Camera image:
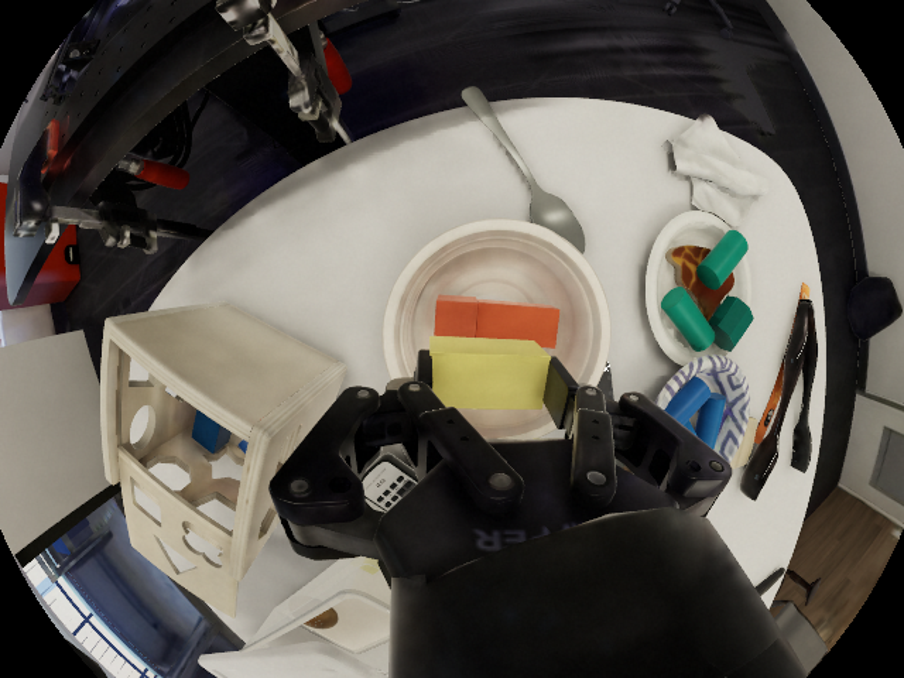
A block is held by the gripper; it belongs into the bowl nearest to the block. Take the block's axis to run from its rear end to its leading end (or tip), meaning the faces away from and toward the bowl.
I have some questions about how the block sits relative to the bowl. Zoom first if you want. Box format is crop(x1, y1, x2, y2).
crop(310, 80, 710, 480)
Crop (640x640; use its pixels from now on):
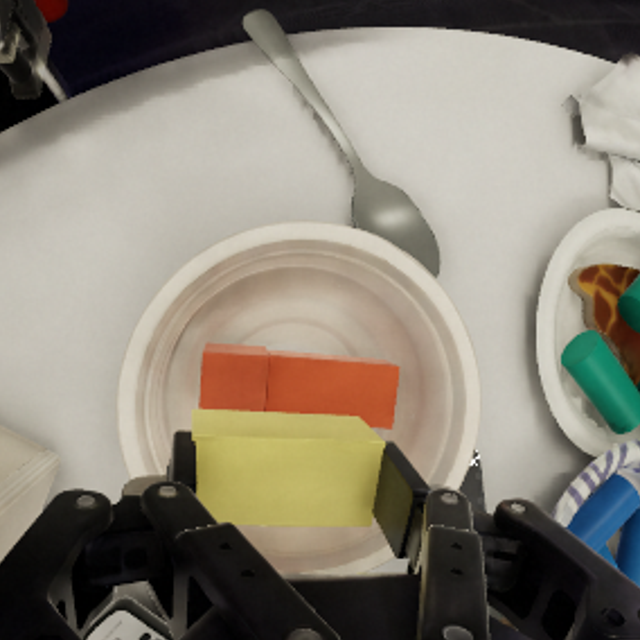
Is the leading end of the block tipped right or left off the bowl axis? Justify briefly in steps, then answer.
Leading end at [273, 451]
20 mm back along its center line: [283, 472]
If it were straight, that would be at [279, 466]
The difference has a component of 3.7 px right
At about 3.11 px/mm, that's 3.7 / 3.11 = 1.2 mm
Its rear end leans asin(1.2 / 20) = 3° that way, so its leading end points left
=> left
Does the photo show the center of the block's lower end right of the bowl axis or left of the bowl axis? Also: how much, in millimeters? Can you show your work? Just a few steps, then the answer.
Leading end at [273, 451], bowl at [308, 413]
Gap along the axis ≈ 26.9 mm
Pushed straight in, it lands at [267, 436]
Its miss has a component of 40.9 px left
Scale that way ≈ 2.46 px/mm
Offset = 40.9 / 2.46 = 16.6 mm
=> left, 16.6 mm
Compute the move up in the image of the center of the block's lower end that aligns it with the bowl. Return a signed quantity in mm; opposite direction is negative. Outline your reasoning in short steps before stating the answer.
Leading end at [273, 451], bowl at [308, 413]
Gap along the axis ≈ 26.9 mm
Pushed straight in, it lands at [267, 436]
Its miss has a component of 22.1 px down in the image
Scale that way ≈ 2.45 px/mm
Offset = 22.1 / 2.45 = 9.0 mm
=> 9.0
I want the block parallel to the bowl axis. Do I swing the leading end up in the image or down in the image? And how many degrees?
down, 7°
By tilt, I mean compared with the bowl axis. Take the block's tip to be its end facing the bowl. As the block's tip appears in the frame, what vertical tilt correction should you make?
Tip tilted down
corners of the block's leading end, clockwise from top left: [191, 408], [358, 415], [347, 490], [187, 486]
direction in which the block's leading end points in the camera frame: [-0.07, -0.27, 0.96]
